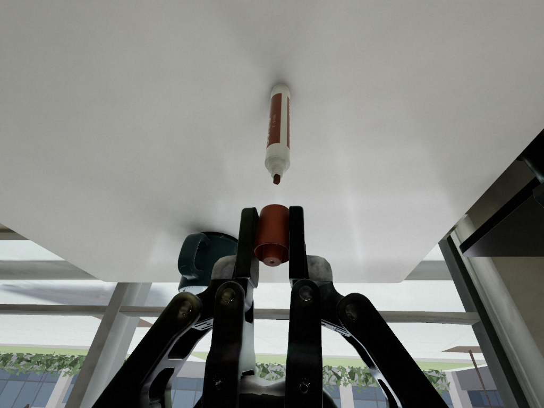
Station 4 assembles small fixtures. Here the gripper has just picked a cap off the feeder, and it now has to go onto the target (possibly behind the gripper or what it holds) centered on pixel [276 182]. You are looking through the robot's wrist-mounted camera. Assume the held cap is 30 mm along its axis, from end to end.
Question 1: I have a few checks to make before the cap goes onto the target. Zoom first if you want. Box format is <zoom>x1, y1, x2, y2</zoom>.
<zoom>200, 140, 350, 290</zoom>
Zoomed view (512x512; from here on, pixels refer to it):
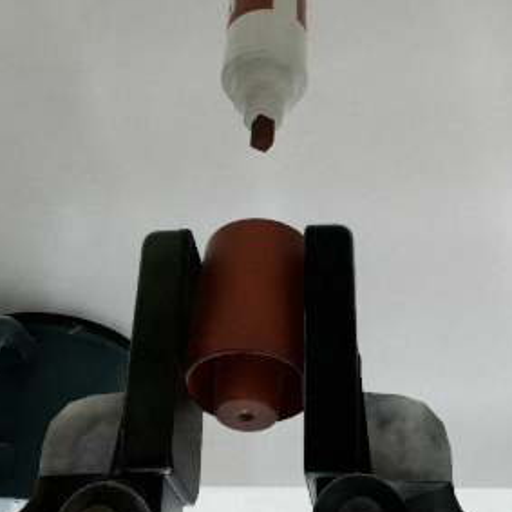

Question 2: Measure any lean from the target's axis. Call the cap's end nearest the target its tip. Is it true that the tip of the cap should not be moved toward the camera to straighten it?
No

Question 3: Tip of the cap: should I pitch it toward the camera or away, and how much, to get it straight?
Toward, 7°

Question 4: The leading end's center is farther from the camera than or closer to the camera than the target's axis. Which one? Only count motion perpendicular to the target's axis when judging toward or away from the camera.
closer

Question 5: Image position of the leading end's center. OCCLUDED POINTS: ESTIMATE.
(259, 255)

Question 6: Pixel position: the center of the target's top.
(261, 145)

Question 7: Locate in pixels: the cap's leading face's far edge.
(258, 290)

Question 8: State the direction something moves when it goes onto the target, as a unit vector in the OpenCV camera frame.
[0.04, -0.79, 0.61]

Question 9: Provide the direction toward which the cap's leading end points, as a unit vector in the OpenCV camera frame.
[0.08, -0.71, 0.70]

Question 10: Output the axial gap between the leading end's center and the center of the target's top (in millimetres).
29

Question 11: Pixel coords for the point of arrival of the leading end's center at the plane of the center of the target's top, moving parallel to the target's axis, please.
(265, 126)
